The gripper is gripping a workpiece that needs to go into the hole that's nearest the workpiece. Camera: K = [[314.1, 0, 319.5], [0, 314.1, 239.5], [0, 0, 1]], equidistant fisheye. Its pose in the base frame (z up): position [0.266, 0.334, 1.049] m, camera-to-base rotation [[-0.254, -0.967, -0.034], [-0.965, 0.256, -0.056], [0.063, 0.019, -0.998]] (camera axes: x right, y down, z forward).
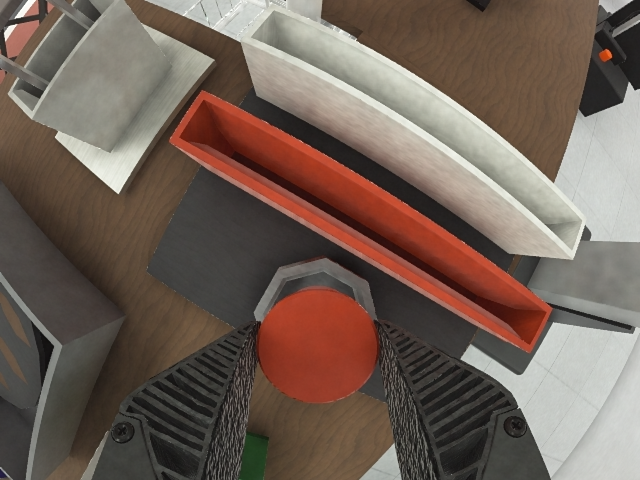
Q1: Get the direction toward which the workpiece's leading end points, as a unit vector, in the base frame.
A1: [-0.01, -0.05, -1.00]

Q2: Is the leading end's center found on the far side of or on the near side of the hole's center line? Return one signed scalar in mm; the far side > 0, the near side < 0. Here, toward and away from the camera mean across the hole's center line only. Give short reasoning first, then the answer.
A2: Leading end at [317, 322], hole at [316, 320]
Gap along the axis ≈ 10.3 mm
Pushed straight in, it lands at [316, 316]
Its miss has a component of 4.2 px to the near side
Scale that way ≈ 2.1 px/mm
Offset = 4.2 / 2.1 = 2.0 mm
Final answer: -2.0

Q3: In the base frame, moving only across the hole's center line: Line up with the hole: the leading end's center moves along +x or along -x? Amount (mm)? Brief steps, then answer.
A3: Move right ≈ -0.2 mm, along [-0.07, -1.00, 0.00]
Move to the far side ≈ 2.0 mm, along [-1.00, 0.07, 0.00]
x: -0.2 × -0.07 + 2.0 × -1.0 = -2.0 mm
Final answer: 2.0 mm -x

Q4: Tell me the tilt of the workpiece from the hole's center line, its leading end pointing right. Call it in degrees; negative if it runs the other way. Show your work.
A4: Leading end at [317, 322]
30 mm back along its center line: [317, 347]
If it were straight, that would be at [322, 347]
The difference has a component of 4.9 px left
At about 3.03 px/mm, that's 4.9 / 3.03 = 1.6 mm
Its back end leans asin(1.6 / 30) = 3° that way, so its leading end points right
Final answer: +3

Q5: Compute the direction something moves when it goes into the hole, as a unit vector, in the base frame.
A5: [0.00, 0.00, -1.00]

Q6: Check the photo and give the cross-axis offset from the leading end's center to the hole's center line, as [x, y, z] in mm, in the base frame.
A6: [-2.0, 0.3, 0.0]
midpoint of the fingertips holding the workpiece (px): [317, 326]
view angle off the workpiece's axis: 16°
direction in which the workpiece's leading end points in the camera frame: [-0.01, -0.02, 1.00]
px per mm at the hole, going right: 2.2
